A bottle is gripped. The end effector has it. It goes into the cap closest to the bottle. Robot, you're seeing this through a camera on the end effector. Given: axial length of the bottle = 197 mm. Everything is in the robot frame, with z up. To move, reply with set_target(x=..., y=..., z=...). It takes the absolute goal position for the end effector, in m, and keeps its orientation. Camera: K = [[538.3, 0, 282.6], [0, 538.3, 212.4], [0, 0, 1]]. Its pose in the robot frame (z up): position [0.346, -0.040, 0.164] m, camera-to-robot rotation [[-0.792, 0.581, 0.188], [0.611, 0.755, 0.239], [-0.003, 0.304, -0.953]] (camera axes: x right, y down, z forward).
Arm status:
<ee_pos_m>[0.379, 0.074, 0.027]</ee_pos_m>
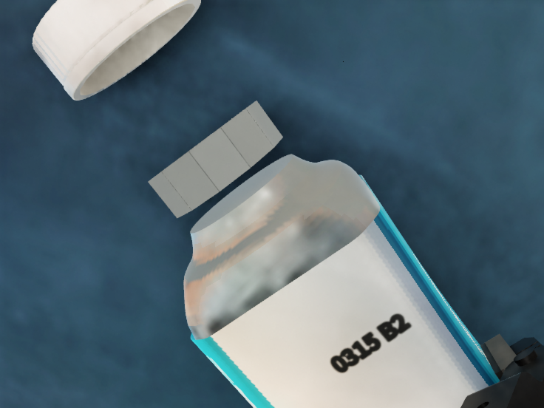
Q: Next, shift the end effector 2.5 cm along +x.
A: set_target(x=0.404, y=0.074, z=0.027)
